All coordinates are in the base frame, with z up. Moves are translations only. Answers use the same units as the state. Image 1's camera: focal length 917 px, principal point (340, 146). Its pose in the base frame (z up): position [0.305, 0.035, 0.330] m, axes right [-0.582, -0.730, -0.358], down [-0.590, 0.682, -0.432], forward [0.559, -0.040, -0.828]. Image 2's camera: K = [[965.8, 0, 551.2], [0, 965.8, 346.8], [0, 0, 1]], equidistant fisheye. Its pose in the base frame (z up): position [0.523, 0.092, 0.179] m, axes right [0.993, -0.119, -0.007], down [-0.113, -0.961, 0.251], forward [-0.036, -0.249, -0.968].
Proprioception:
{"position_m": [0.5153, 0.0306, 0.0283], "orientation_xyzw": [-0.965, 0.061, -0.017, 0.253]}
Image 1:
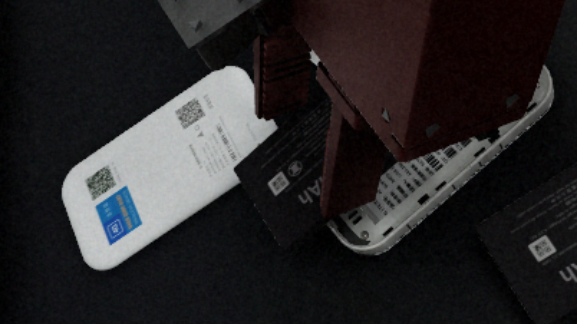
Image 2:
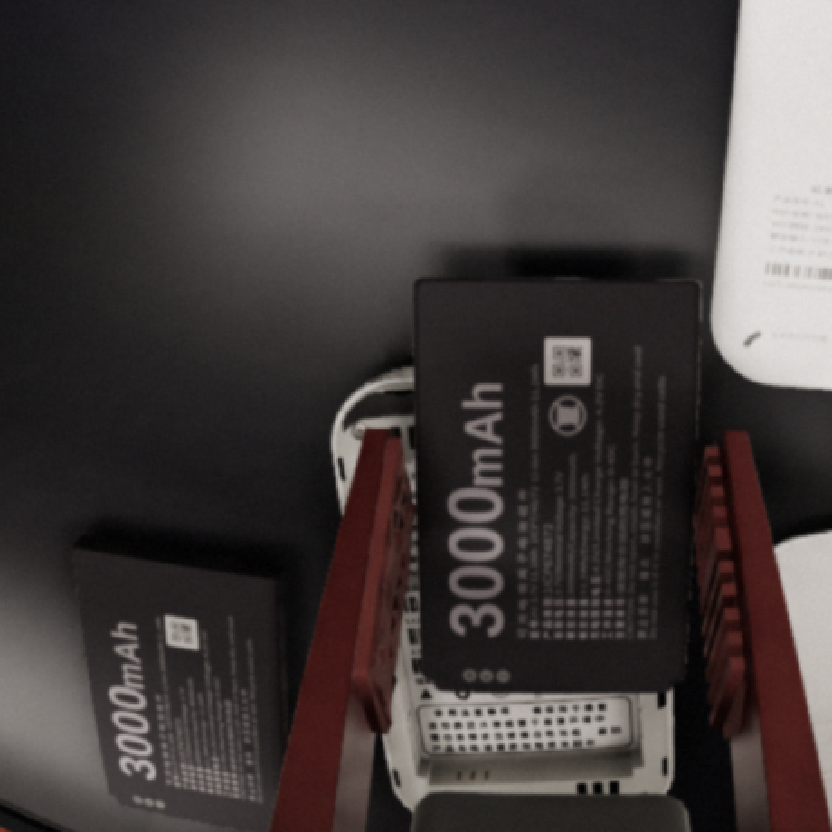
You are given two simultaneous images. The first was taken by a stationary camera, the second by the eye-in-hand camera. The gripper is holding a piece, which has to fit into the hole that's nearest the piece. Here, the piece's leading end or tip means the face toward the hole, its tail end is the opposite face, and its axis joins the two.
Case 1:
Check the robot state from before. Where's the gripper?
[0.5153, 0.0306, 0.0283]

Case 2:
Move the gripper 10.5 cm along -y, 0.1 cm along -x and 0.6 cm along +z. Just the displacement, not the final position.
[-0.0010, -0.1050, 0.0060]

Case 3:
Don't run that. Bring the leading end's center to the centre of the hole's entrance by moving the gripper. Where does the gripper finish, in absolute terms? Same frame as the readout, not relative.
[0.5032, -0.0018, 0.0228]
